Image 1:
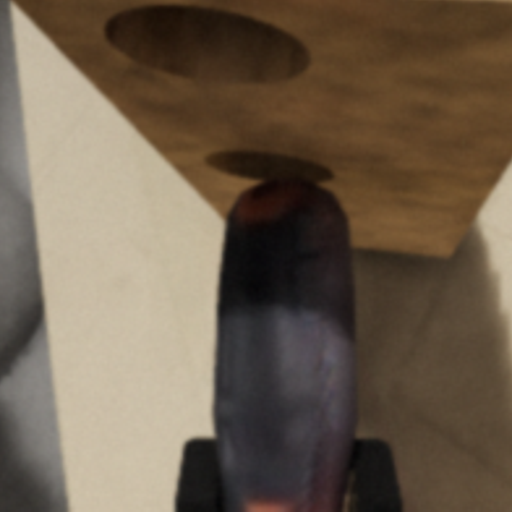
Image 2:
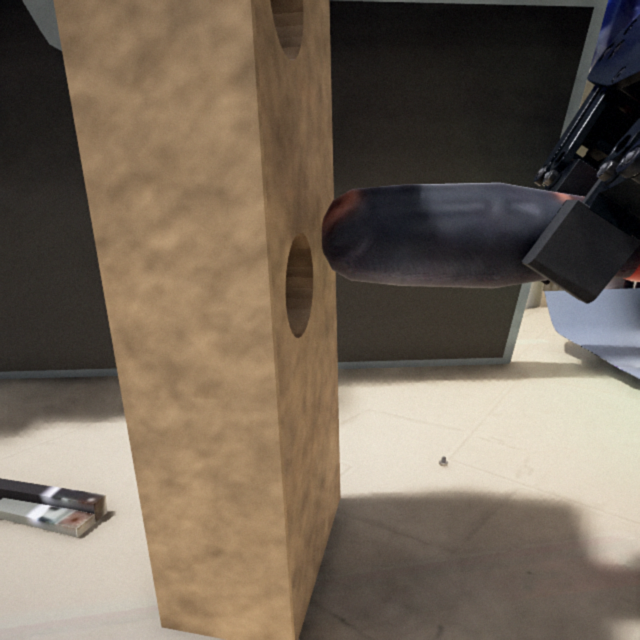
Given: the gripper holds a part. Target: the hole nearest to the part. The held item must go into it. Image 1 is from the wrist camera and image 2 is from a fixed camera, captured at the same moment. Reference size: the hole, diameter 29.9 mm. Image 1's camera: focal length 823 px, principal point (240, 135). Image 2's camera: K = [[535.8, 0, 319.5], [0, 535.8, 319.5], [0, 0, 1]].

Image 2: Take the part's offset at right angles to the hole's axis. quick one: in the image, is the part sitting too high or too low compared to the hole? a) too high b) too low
a
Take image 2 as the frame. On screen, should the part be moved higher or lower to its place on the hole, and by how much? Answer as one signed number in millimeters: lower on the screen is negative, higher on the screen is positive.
-14.2 mm
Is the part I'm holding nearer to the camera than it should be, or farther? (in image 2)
It's farther than it should be.
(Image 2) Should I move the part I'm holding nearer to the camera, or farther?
I should move it nearer.
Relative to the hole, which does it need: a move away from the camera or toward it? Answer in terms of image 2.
toward
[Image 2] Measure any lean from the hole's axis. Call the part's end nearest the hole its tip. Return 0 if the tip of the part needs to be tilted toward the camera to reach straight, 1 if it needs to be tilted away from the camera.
1
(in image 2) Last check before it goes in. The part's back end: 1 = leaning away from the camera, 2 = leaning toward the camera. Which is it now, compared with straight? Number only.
1
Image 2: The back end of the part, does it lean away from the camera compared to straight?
Yes
